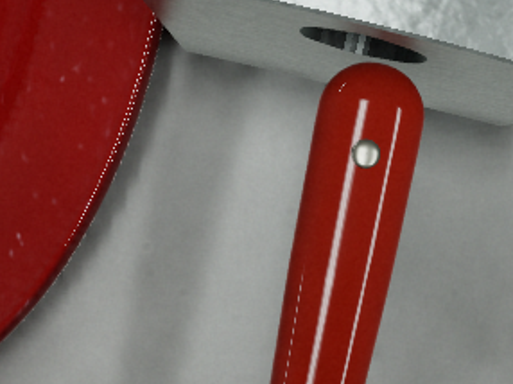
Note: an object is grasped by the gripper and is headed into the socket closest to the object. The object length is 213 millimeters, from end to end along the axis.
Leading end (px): [381, 63]
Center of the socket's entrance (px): [363, 45]
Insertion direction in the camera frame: [0.22, -0.97, 0.04]
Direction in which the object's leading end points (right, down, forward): [0.20, -0.97, 0.11]
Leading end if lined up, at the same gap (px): [360, 59]
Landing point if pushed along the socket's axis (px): [384, 50]

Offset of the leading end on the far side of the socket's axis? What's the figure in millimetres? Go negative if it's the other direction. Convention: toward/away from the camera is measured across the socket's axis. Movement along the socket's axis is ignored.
0

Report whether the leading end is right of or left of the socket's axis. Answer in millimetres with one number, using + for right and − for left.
4

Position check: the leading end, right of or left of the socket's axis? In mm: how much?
4 mm right

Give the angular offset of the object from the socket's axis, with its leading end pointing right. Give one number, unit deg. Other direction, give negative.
-1

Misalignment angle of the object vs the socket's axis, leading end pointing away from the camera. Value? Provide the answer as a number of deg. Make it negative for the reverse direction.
4

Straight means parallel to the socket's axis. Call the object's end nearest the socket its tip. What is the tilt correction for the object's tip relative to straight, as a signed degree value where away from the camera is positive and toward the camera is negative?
-4°
